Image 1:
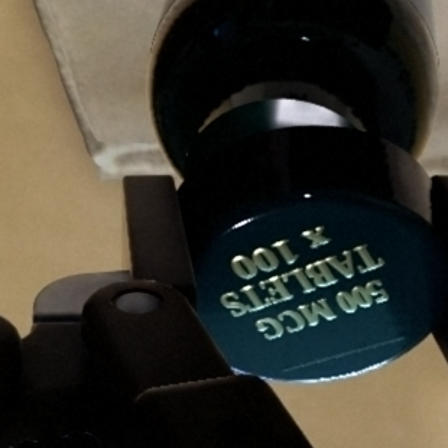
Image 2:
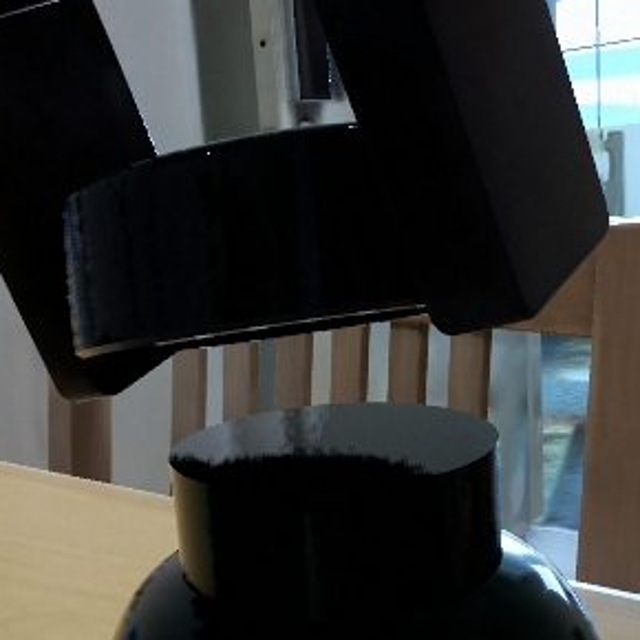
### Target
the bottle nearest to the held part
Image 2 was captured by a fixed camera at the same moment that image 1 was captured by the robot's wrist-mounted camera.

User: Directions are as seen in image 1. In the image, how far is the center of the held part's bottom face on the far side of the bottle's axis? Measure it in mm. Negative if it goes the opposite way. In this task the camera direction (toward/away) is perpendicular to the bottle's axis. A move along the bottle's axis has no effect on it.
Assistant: -0.1
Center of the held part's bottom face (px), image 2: [290, 330]
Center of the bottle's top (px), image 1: [281, 183]
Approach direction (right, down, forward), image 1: [0.16, -0.55, 0.82]
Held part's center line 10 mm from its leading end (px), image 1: [308, 277]
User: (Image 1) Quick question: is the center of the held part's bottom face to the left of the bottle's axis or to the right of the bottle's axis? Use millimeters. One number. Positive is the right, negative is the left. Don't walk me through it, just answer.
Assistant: 3.3
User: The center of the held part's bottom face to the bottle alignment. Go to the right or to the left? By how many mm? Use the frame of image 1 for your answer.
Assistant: Left, 3.3 mm
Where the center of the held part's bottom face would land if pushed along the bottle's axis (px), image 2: [299, 438]
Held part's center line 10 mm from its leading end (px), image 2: [275, 222]
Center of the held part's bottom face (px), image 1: [301, 225]
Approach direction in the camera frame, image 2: [0.10, 0.96, 0.25]
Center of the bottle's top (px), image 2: [329, 440]
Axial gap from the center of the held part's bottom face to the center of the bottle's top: 10.3 mm
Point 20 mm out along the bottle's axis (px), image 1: [274, 267]
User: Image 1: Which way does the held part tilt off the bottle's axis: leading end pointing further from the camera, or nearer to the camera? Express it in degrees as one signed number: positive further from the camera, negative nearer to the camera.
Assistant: -7
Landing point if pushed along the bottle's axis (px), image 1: [303, 184]
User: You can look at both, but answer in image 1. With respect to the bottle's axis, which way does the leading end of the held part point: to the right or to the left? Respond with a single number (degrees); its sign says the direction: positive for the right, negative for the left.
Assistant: -8
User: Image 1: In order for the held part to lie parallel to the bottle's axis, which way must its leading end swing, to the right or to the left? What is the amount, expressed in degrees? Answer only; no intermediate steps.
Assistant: Right, 8°
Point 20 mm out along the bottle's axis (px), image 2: [313, 222]
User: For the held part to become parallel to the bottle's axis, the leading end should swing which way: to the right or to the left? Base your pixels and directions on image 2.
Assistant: Left
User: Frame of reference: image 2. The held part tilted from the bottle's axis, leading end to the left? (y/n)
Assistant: No
